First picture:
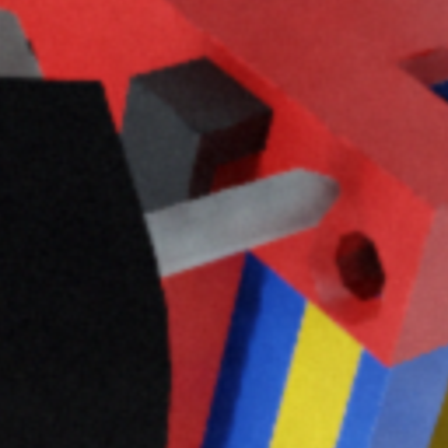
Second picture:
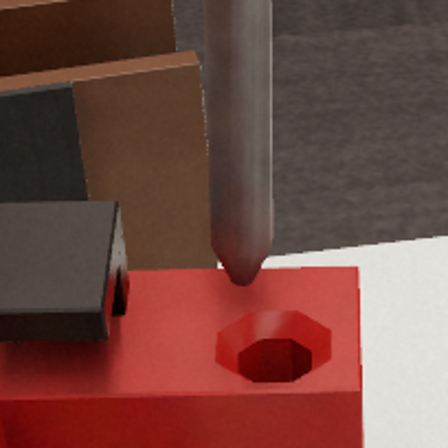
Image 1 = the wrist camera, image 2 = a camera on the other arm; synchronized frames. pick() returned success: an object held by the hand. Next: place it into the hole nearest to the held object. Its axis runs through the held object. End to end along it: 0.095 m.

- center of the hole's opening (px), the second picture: [273, 346]
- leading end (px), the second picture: [242, 282]
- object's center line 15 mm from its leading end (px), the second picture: [240, 153]
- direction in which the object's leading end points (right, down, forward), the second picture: [-0.05, 0.77, 0.63]
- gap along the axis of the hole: 1.4 mm
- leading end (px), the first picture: [334, 188]

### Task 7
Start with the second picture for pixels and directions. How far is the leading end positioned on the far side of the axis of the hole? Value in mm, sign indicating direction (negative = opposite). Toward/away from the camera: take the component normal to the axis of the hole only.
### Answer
9.1

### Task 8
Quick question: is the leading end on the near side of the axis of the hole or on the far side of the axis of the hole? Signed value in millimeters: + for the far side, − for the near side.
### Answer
9.1
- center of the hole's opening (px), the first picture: [346, 271]
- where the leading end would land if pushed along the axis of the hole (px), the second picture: [243, 293]
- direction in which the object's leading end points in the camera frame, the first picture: [0.75, -0.25, 0.62]
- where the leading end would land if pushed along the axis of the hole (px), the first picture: [344, 184]

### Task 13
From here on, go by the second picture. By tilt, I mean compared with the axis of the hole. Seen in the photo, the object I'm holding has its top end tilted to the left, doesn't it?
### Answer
No

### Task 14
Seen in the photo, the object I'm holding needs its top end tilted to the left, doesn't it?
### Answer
Yes
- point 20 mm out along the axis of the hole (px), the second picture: [262, 177]

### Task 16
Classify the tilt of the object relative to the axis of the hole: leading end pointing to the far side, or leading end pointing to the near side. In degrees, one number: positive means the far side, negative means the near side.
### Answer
-3

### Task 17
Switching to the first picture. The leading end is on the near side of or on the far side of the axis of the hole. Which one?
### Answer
near side

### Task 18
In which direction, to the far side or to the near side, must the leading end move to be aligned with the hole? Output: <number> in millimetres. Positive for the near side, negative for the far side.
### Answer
-4.2

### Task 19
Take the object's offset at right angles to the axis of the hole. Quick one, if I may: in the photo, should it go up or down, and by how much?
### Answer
Down, 8.5 mm

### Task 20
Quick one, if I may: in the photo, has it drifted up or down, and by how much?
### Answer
Up, 8.5 mm
